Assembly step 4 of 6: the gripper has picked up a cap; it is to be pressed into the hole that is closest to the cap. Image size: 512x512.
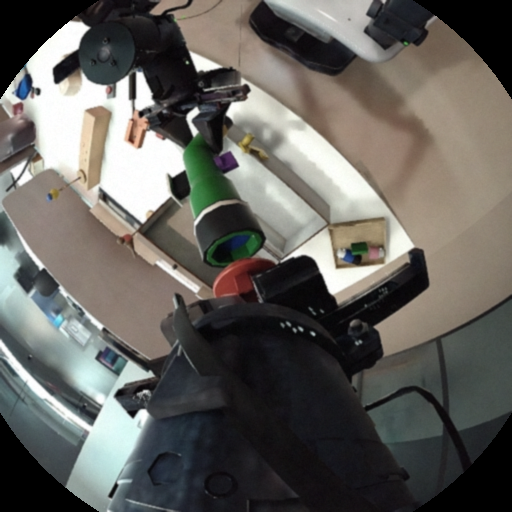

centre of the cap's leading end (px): [244, 273]
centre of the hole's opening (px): [235, 250]
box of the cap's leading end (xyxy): [221, 256, 267, 288]
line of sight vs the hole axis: 61°
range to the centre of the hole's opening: 18.8 cm
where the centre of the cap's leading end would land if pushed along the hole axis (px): [234, 250]
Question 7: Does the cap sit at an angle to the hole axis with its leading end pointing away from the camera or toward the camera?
away
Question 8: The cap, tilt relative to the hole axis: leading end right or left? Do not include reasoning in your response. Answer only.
right
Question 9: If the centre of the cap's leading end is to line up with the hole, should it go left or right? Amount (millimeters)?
0 mm
